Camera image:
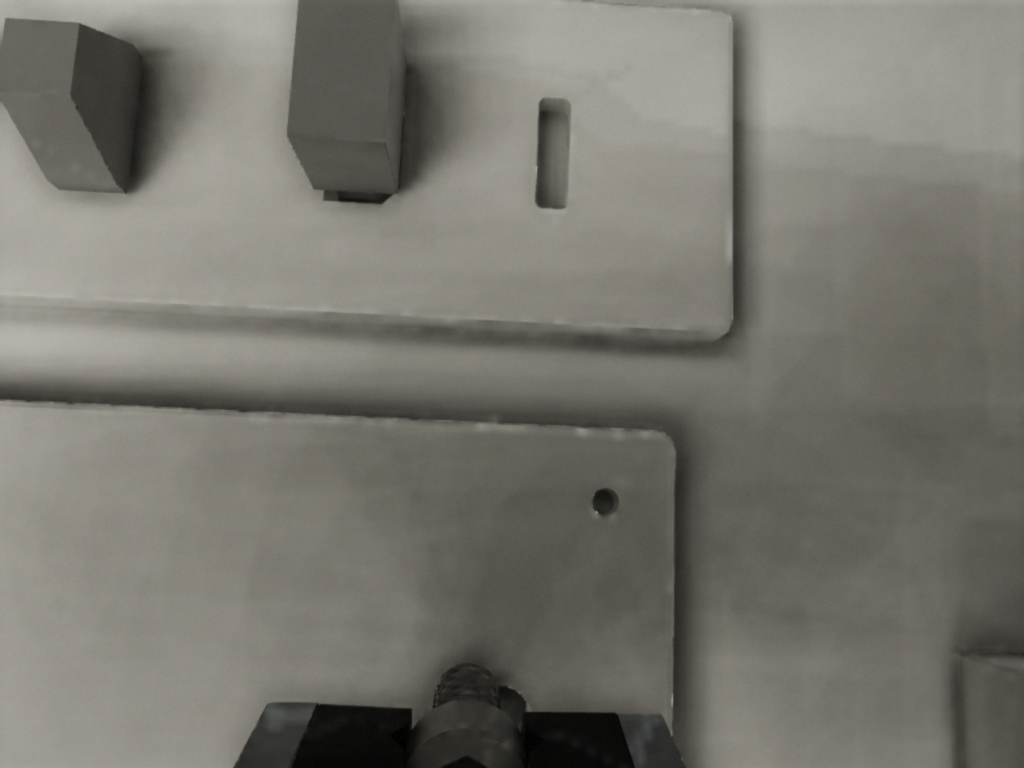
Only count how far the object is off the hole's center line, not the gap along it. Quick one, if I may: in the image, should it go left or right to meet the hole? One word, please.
right

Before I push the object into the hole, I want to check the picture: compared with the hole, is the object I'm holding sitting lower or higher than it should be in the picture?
higher

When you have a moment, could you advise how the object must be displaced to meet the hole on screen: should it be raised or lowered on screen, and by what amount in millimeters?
Lowered, 4 mm

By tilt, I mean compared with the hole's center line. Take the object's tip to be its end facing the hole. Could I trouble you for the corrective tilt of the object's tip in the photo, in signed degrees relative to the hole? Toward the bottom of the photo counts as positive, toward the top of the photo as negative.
+6°

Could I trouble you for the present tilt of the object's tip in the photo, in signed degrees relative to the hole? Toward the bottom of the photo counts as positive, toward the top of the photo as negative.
-6°
